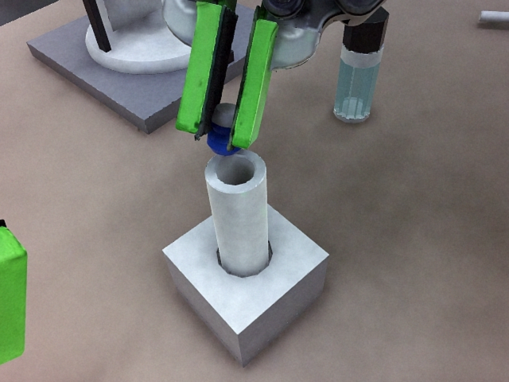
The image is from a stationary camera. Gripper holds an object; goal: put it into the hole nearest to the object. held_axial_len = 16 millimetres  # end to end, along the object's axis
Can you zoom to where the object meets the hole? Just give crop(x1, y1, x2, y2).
crop(140, 100, 280, 240)
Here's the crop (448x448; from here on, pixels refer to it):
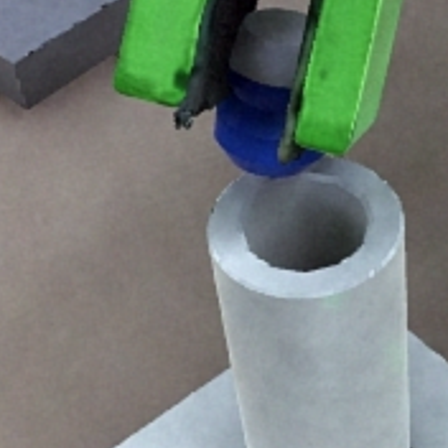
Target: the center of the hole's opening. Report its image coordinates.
(305, 221)
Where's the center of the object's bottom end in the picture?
(268, 156)
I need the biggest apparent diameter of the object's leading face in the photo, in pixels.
103 px
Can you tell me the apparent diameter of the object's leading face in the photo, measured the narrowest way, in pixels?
50 px
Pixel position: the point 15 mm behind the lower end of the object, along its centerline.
(285, 35)
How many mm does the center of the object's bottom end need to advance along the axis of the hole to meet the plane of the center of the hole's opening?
2.2 mm
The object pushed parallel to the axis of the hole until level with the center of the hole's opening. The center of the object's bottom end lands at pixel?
(270, 170)
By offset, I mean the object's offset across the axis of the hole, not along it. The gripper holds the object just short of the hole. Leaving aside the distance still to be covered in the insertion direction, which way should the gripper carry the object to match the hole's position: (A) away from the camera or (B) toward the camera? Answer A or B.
B
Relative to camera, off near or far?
Far
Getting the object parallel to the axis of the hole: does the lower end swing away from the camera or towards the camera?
Away
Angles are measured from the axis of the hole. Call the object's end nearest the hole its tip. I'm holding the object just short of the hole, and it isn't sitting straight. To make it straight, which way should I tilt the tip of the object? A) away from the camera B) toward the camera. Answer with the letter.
A
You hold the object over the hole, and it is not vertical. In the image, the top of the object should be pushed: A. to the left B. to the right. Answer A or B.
A
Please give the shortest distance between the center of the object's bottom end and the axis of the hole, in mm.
9.3 mm
